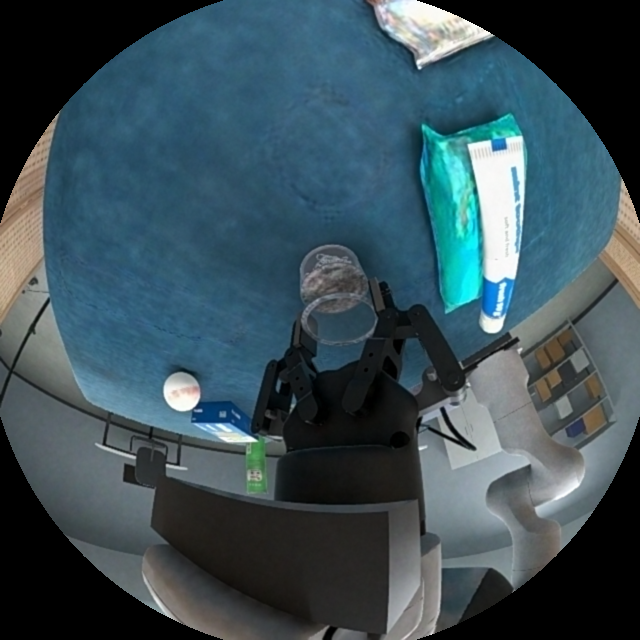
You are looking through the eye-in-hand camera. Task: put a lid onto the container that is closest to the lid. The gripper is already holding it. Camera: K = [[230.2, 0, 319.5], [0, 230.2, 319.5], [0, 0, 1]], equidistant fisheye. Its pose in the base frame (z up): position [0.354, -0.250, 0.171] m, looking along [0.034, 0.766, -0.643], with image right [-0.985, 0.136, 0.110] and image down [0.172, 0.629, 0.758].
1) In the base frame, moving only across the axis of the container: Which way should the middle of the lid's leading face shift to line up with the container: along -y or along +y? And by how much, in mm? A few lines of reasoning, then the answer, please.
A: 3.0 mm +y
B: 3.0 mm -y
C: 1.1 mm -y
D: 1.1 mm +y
Move right ≈ -0.3 mm, along [-1.00, -0.07, 0.00]
Move to the far side ≈ -3.0 mm, along [-0.07, 1.00, 0.00]
y: -0.3 × -0.07 + -3.0 × 1.0 = -3.0 mm
Final answer: B

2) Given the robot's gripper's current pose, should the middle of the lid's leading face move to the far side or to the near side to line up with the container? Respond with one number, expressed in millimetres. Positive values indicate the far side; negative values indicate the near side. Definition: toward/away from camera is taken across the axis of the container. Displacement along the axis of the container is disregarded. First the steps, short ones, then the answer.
Leading end at (341, 316), container at (334, 290)
Gap along the axis ≈ 27.4 mm
Pushed straight on, it lands at (335, 292)
Its miss has a component of 2.6 px to the far side
Scale that way ≈ 0.85 px/mm
Offset = 2.6 / 0.85 = 3.1 mm
Final answer: -3.1

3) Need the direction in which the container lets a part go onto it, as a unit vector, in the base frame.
[0.00, 0.00, -1.00]

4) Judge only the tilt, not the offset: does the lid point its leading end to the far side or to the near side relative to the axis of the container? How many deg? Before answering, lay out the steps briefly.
If it were straight, the lid would be seen about 50° from end-on
It's seen about 49° from end-on
Its rear end leans 50 - 49 = 1° to the near side, so its leading end points to the far side
Final answer: 1° to the far side

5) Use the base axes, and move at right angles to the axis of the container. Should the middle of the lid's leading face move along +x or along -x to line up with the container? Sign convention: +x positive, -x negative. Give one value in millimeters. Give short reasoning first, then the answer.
Move right ≈ -0.3 mm, along [-1.00, -0.07, 0.00]
Move to the far side ≈ -3.0 mm, along [-0.07, 1.00, 0.00]
x: -0.3 × -1.0 + -3.0 × -0.07 = 0.5 mm
Final answer: 0.5

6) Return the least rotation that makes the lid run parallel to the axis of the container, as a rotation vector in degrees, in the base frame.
[-1, -6, 0]

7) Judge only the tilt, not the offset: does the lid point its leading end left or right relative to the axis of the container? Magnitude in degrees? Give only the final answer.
6° right

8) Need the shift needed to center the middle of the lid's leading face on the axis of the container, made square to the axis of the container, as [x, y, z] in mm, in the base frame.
[0.5, -3.0, 0.0]
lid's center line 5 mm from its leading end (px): (341, 321)
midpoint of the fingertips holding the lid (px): (340, 303)
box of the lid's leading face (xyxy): [302, 287, 379, 339]
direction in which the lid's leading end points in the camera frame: [0.00, -0.76, 0.65]
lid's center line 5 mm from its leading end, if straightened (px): (342, 321)
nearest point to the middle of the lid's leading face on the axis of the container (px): (340, 314)
